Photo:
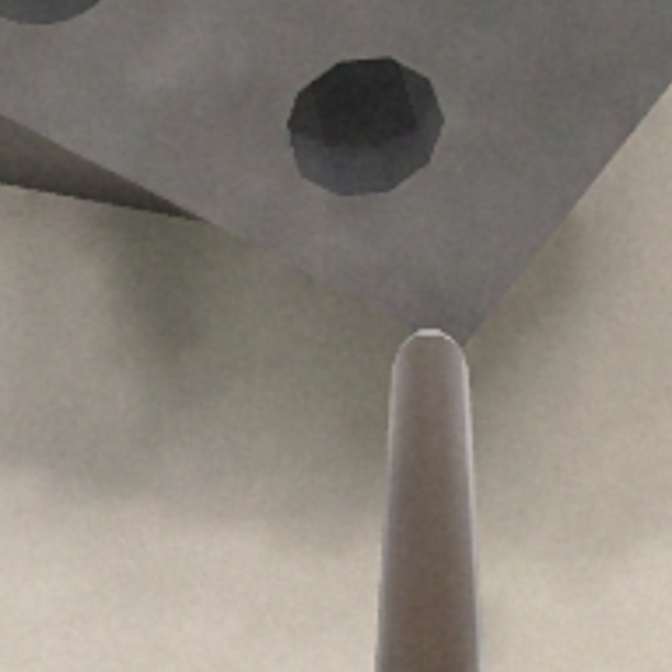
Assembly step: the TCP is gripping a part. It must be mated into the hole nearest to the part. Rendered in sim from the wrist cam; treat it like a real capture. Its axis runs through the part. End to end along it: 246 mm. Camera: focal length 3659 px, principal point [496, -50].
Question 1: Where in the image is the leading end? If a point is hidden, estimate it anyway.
[429, 355]
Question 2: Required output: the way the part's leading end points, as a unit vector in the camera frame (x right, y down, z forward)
[-0.02, -0.28, 0.96]
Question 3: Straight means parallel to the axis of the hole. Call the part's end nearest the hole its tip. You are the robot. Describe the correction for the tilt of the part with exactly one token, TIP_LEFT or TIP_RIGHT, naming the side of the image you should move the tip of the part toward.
TIP_LEFT
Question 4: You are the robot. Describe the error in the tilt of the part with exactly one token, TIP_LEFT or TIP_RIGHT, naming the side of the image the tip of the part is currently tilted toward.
TIP_RIGHT
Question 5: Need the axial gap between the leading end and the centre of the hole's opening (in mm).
22.3 mm
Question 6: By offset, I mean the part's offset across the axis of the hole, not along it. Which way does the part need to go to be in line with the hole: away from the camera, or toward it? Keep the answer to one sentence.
It needs to go toward the camera.
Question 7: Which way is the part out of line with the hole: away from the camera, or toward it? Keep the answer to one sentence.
It is out of line away from the camera.
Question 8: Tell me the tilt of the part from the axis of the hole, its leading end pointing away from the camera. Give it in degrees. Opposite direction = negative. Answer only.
13
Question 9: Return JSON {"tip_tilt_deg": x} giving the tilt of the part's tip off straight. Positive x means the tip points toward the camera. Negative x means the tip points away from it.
{"tip_tilt_deg": -13}
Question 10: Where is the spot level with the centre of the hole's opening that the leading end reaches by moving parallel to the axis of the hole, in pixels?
[372, 151]
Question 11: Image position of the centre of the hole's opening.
[364, 127]
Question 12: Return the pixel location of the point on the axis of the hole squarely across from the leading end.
[420, 330]
